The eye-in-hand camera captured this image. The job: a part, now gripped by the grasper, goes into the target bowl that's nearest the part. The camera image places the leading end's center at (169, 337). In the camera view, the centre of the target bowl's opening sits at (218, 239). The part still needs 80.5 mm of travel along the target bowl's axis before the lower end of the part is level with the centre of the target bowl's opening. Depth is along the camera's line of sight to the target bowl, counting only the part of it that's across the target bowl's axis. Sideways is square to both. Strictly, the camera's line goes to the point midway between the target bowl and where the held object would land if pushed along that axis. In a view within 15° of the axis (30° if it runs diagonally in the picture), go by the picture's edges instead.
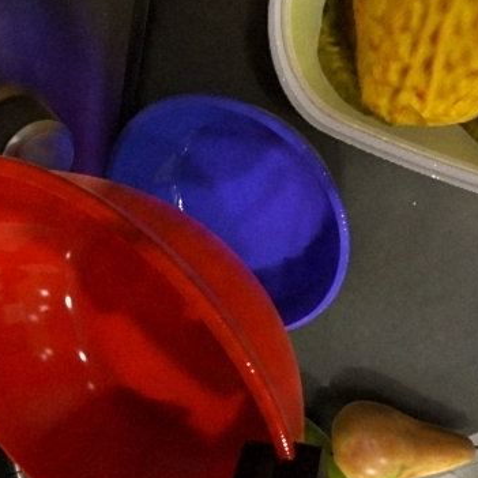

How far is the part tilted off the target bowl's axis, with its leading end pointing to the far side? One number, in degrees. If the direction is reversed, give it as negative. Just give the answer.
+7
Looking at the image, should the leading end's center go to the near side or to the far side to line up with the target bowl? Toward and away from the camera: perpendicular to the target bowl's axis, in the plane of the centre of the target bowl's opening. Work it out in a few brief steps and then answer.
Leading end at (169, 337), target bowl at (218, 239)
Gap along the axis ≈ 80.5 mm
Pushed straight in, it lands at (245, 231)
Its miss has a component of 23.2 px to the near side
Scale that way ≈ 1.45 px/mm
Offset = 23.2 / 1.45 = 16.0 mm
So: Far side
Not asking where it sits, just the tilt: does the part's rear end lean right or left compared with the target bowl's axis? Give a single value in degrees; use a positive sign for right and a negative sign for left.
-12
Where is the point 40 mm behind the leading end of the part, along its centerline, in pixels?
(88, 402)
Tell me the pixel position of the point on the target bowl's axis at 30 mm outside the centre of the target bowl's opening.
(193, 270)
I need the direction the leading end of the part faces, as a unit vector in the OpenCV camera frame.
[0.46, -0.45, 0.76]
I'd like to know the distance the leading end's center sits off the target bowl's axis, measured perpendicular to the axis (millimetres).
18.5 mm
